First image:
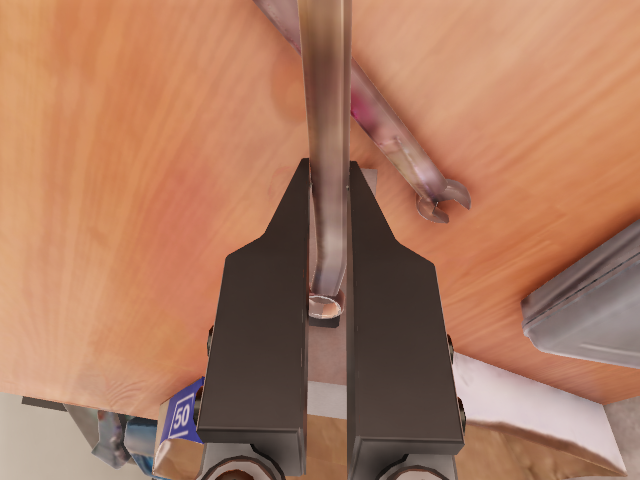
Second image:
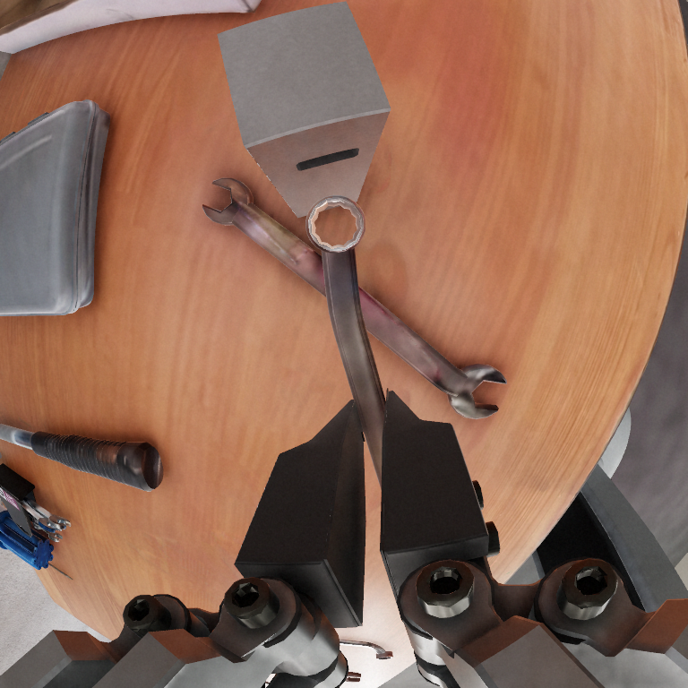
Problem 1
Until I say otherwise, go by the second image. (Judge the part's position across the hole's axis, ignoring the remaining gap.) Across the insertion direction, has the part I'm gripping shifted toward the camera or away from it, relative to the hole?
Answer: It has shifted toward the camera.
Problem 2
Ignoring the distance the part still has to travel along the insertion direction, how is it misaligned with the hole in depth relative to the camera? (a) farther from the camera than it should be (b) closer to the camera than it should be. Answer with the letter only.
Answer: b
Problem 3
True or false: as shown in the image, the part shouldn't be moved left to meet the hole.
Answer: True
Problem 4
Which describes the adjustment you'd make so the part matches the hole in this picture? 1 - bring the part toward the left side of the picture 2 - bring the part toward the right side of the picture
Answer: 2
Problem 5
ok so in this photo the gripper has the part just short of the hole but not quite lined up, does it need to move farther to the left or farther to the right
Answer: farther to the right
